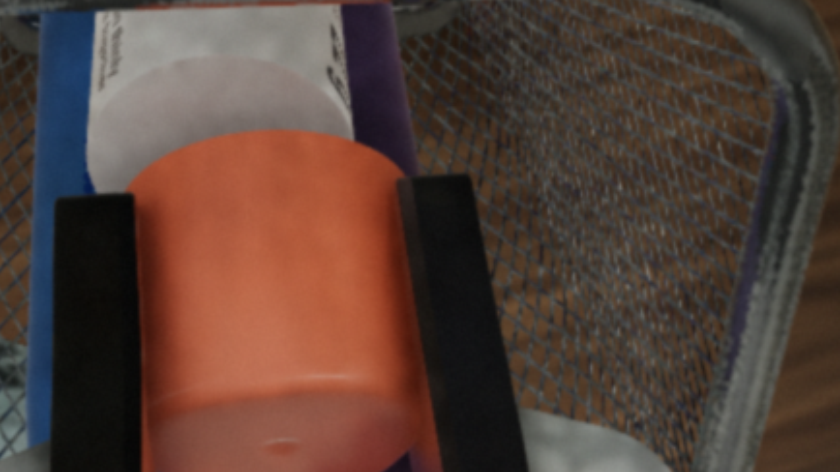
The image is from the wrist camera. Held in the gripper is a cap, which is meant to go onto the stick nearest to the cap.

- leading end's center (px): [266, 209]
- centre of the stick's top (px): [221, 160]
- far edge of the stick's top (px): [225, 256]
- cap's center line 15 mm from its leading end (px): [275, 351]
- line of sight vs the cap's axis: 59 degrees
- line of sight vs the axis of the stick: 42 degrees
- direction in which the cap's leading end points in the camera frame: [-0.08, -0.87, 0.49]
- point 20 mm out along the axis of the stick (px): [224, 309]
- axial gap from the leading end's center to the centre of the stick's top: 7.4 mm
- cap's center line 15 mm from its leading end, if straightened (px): [271, 325]
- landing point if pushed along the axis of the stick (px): [264, 157]
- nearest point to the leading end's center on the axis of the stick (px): [222, 212]

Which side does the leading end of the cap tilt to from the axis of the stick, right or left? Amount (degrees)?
1 degree left

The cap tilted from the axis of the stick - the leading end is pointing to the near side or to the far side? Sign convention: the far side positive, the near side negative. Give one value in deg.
-16

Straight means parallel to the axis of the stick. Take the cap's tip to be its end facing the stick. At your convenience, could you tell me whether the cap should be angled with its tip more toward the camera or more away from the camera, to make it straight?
Away
